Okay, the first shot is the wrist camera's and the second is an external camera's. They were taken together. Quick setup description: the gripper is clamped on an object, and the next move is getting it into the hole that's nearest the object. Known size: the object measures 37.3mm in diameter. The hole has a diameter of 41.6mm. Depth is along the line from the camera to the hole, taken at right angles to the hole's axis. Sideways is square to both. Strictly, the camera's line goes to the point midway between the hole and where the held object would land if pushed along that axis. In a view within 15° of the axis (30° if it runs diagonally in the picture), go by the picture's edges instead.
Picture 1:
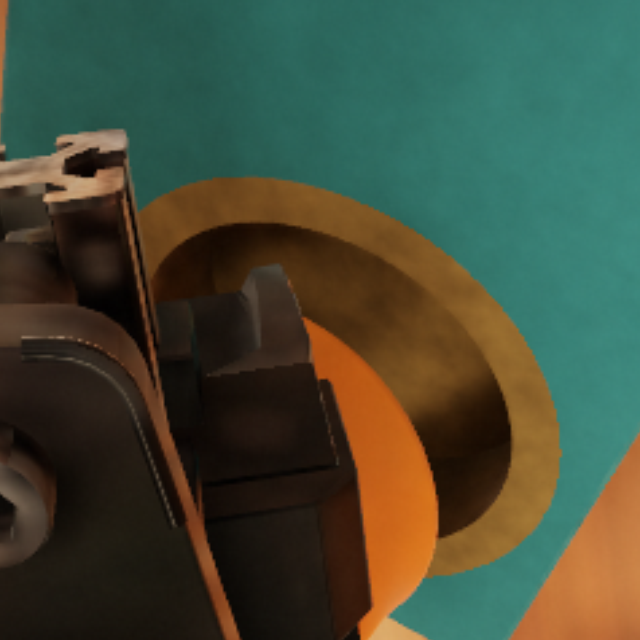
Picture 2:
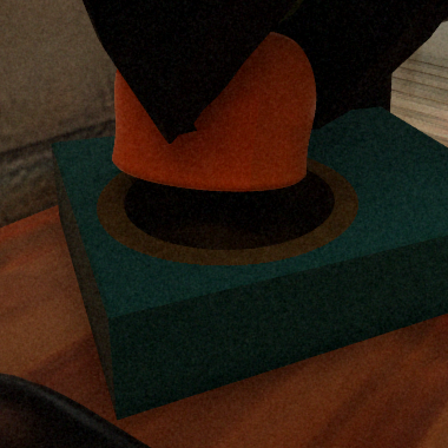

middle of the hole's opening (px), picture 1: (319, 395)
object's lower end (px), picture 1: (281, 464)
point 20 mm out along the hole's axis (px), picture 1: (225, 528)
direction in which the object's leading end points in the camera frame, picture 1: [0.54, -0.45, 0.72]
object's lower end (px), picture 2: (212, 167)
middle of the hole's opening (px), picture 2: (232, 195)
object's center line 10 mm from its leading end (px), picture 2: (216, 117)
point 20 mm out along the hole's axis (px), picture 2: (232, 102)
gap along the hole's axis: 6.9 mm
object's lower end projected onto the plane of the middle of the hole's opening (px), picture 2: (212, 198)
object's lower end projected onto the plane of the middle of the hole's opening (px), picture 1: (311, 421)
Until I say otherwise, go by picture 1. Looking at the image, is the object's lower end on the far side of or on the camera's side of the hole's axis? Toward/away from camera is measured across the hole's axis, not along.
far side
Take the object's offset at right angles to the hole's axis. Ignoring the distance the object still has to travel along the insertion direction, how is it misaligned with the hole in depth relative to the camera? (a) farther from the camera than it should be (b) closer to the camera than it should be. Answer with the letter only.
a
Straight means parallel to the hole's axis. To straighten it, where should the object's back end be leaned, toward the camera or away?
It should be leaned away from the camera.
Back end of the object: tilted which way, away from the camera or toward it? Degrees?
Toward the camera, 6.8°
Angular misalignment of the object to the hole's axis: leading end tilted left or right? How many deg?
11.0 degrees right
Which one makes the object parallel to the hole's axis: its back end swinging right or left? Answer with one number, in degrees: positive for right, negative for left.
11.0
